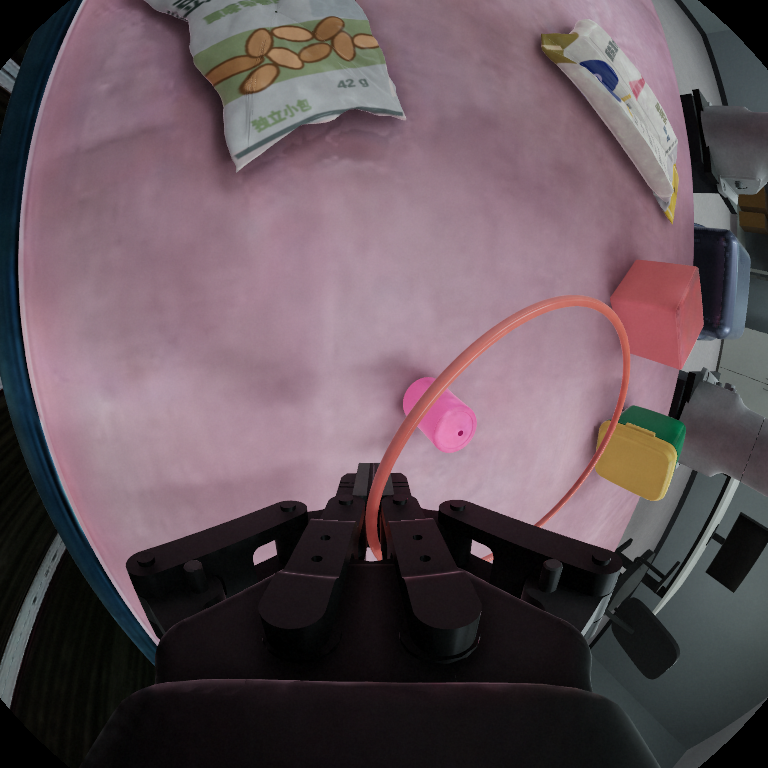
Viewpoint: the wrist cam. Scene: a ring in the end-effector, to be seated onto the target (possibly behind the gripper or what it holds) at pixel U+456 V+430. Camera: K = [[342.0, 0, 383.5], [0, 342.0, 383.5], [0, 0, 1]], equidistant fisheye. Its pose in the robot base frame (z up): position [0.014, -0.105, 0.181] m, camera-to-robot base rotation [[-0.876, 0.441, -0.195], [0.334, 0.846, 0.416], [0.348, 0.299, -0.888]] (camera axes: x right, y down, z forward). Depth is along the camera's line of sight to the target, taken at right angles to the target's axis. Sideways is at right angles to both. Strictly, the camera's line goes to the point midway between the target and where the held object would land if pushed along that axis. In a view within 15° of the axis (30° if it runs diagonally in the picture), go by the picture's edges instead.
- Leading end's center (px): [525, 462]
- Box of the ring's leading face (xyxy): [364, 294, 625, 574]
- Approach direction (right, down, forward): [-0.35, -0.30, 0.89]
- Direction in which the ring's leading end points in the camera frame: [-0.39, -0.45, 0.80]
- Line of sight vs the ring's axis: 63°
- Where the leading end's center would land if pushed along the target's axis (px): [464, 419]

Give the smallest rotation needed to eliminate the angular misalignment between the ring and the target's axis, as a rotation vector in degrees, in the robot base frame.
[10, -1, 0]

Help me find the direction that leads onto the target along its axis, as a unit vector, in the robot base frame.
[0.00, 0.00, -1.00]

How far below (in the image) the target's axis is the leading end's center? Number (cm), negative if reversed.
-0.74

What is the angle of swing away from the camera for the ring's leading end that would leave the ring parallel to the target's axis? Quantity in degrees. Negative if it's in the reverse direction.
9

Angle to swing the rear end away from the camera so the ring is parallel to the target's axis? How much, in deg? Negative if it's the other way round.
-9

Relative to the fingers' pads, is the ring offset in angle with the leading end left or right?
Left

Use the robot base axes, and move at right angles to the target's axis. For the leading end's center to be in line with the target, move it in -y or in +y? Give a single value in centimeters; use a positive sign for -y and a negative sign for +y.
-0.37

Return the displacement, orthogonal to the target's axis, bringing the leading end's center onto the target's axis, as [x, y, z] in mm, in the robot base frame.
[6.4, 3.7, 0.0]

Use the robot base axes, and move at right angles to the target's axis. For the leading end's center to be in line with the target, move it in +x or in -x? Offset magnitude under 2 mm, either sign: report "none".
+x

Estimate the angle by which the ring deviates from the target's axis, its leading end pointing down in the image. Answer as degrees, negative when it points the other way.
-6

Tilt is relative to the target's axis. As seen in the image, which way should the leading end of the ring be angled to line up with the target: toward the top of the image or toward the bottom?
bottom
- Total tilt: 10°
